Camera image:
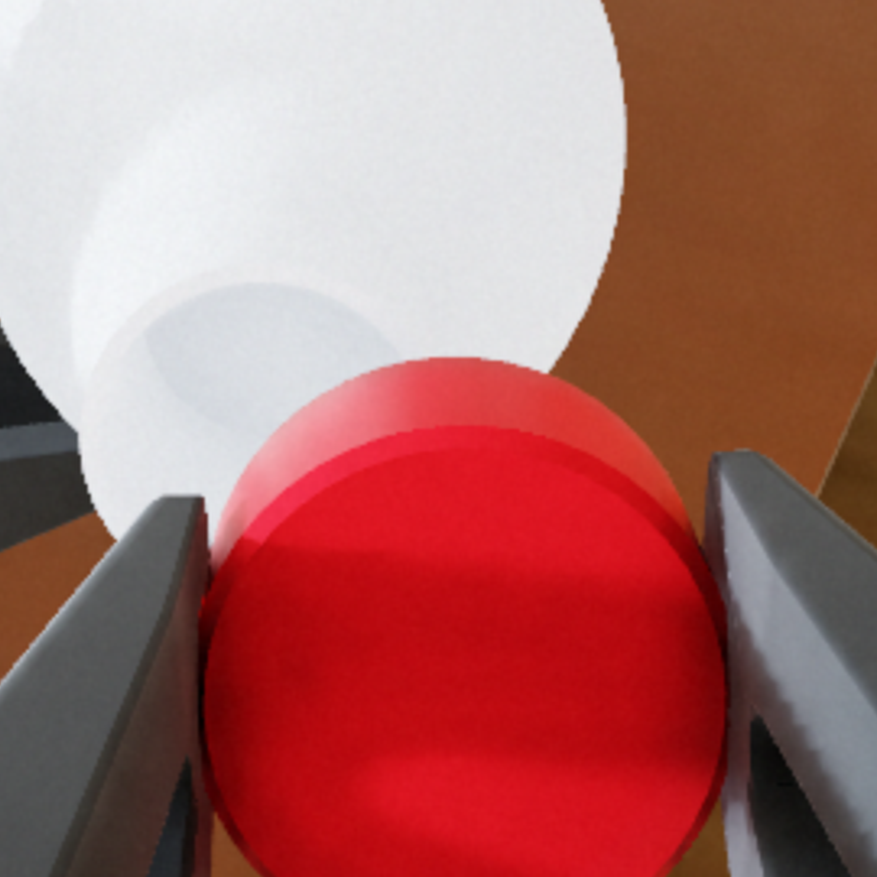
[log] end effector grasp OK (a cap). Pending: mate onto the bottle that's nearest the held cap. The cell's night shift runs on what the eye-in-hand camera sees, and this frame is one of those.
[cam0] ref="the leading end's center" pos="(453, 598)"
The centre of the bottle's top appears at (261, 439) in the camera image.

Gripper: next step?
Swing the cap's tail end 5.0° to the far side, pivoting on its leading end. Shift the cap 12.4 mm left and 6.6 mm to the near side. Then slide it straight on.

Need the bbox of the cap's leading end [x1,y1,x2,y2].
[206, 354, 701, 837]

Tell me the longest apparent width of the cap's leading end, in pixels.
495

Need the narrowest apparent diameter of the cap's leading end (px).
479

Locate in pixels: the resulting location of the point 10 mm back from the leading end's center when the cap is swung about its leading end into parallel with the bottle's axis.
(462, 678)

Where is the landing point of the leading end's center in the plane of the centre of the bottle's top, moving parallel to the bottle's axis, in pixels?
(445, 529)

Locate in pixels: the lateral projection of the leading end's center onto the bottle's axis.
(254, 500)
